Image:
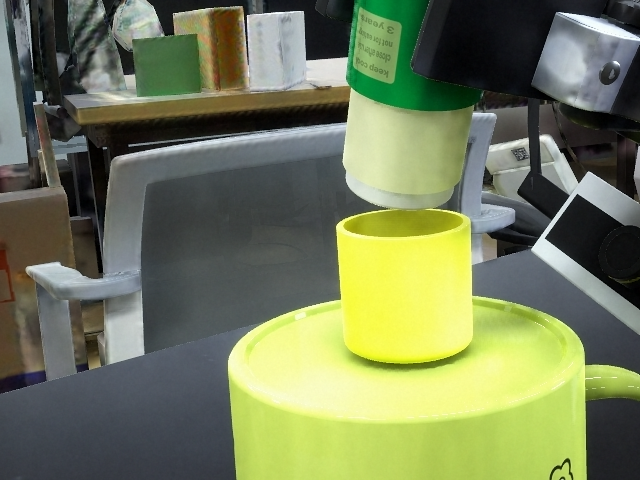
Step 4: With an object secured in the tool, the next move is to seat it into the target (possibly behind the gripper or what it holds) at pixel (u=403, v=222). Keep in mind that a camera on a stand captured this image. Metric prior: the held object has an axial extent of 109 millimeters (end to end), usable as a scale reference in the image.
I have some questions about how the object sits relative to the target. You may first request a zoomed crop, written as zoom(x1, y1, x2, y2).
zoom(240, 0, 550, 310)
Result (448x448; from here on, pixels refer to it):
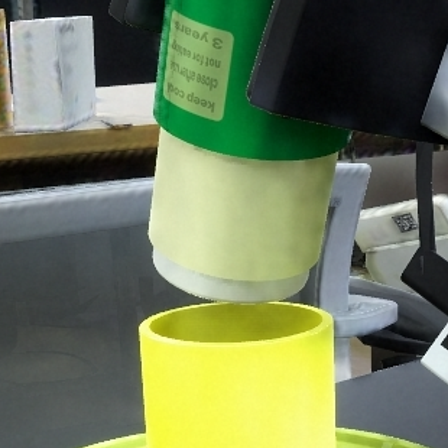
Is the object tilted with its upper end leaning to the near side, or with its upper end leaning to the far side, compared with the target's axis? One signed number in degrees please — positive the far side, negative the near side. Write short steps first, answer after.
If it were straight, the object would be seen about 79° from end-on
It's seen about 64° from end-on
Its upper end leans 79 - 64 = 15° to the near side, so its bottom points to the far side
Answer: -15
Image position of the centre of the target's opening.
(235, 321)
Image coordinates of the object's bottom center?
(229, 268)
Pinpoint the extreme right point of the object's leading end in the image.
(307, 277)
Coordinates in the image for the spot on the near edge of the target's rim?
(236, 342)
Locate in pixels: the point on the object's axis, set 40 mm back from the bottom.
(266, 22)
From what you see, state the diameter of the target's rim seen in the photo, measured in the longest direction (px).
173 px
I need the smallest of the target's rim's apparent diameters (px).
39 px
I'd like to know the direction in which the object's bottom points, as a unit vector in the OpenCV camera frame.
[-0.09, 0.86, 0.50]
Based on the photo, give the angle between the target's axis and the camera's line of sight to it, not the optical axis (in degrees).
77°
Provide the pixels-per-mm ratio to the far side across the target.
1.4
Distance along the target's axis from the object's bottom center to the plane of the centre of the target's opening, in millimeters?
8.7 mm
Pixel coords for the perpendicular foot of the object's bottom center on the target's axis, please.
(233, 268)
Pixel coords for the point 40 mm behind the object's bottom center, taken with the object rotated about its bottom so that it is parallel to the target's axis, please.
(218, 9)
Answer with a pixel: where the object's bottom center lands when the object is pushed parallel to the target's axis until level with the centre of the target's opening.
(232, 322)
